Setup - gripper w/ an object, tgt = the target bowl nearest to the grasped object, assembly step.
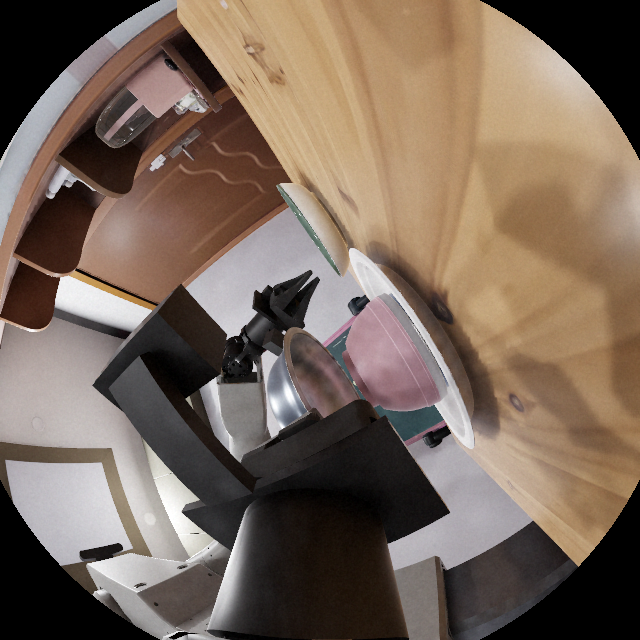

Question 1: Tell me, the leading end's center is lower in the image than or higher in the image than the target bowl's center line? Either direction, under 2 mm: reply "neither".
Higher
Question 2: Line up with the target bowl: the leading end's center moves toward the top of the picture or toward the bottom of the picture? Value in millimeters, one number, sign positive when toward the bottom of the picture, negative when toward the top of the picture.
3.4
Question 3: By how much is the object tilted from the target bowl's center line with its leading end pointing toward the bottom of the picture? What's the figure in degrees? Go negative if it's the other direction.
-1
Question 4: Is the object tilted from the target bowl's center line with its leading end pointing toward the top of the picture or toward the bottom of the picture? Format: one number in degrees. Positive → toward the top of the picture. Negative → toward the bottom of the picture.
1
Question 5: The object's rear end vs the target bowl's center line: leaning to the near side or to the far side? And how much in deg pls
5° to the far side
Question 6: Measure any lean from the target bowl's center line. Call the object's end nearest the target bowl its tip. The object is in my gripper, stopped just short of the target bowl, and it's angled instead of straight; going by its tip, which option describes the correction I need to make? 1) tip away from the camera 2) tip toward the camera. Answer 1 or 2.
1
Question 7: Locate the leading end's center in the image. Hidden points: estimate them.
(335, 389)
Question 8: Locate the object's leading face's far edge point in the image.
(351, 380)
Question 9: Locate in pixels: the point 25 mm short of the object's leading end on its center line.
(316, 400)
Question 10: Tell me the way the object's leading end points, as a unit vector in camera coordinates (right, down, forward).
[0.80, -0.56, -0.21]
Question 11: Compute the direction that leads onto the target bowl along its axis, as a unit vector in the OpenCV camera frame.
[0.83, -0.53, -0.14]
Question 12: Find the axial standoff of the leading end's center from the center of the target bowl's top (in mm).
25.0
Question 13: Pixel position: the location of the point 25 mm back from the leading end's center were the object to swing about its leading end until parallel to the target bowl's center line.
(315, 400)
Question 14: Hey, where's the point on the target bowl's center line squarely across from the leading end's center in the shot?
(338, 391)
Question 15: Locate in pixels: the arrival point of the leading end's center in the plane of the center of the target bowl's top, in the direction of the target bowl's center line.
(356, 377)
